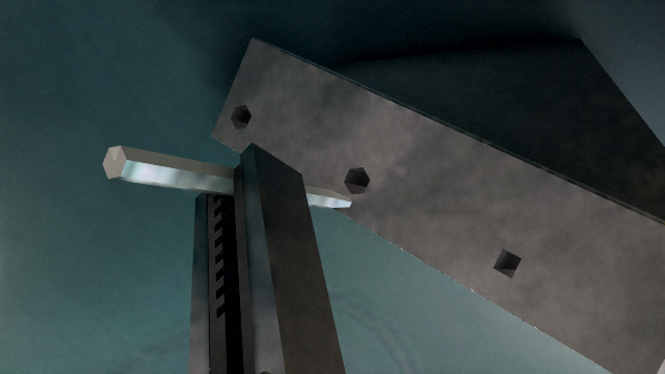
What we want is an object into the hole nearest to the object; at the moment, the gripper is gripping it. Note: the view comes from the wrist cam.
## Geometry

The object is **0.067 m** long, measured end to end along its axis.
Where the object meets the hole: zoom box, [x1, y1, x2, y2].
[280, 130, 390, 240]
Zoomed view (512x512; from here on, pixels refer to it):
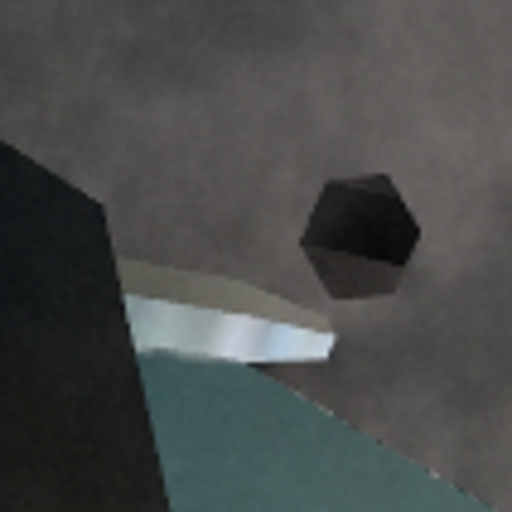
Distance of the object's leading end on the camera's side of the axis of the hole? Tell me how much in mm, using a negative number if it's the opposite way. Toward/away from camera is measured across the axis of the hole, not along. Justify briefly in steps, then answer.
Leading end at [316, 339], hole at [359, 237]
Gap along the axis ≈ 5.7 mm
Pushed straight in, it lands at [379, 350]
Its miss has a component of 42.7 px nearer to the camera
Scale that way ≈ 16.37 px/mm
Offset = 42.7 / 16.37 = 2.6 mm
=> 2.6
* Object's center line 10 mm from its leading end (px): [198, 318]
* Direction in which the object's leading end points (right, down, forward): [0.57, 0.12, 0.81]
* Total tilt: 0°
